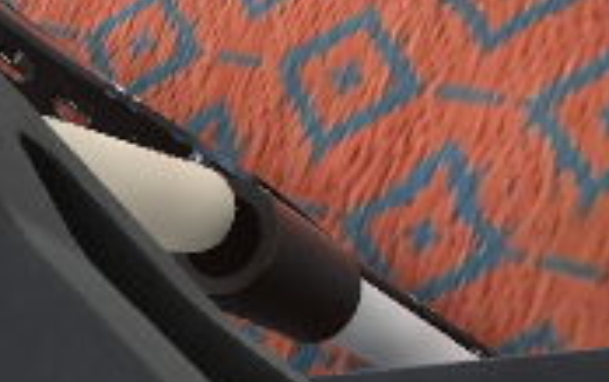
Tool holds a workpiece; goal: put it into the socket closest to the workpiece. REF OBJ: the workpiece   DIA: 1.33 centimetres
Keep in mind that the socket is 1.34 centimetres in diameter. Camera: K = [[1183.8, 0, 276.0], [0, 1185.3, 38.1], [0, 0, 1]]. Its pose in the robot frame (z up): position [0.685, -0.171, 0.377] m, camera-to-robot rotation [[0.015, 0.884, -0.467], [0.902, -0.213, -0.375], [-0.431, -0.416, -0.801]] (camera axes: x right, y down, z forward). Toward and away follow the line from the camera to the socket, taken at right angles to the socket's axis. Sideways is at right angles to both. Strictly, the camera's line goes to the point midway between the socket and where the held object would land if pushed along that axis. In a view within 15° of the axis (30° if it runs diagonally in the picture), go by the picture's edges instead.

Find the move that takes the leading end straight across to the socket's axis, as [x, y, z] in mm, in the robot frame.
[3.5, 2.7, 0.0]
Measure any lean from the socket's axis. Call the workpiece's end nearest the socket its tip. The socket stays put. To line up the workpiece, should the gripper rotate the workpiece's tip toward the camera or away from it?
Rotate the tip 19° toward the camera.
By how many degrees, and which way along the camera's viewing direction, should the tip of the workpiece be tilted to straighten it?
19° toward the camera
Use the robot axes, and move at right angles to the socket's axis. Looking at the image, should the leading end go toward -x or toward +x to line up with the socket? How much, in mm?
4 mm +x
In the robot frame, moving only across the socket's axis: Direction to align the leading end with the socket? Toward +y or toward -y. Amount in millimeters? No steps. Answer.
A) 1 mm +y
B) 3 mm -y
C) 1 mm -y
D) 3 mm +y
D
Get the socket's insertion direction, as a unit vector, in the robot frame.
[0.00, 0.00, -1.00]
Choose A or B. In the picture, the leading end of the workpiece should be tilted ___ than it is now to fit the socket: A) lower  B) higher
A
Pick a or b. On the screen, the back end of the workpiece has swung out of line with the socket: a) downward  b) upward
a
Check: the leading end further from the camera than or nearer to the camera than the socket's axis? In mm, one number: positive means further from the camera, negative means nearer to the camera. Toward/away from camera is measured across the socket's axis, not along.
+4
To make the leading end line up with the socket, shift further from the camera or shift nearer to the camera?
Nearer
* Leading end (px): [193, 208]
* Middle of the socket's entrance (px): [223, 236]
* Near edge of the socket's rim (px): [254, 255]
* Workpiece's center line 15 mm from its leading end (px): [164, 203]
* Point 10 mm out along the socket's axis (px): [192, 217]
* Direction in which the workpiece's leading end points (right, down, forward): [0.22, 0.19, 0.96]
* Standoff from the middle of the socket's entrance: 5 mm
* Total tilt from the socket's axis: 20°
